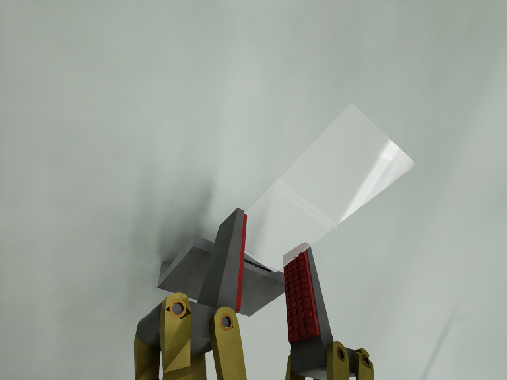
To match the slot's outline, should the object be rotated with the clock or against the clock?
against

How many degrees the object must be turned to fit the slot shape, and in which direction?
12° counterclockwise

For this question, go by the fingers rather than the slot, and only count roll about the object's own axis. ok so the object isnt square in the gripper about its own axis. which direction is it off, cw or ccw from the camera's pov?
cw

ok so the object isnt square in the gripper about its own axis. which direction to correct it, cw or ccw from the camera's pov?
ccw
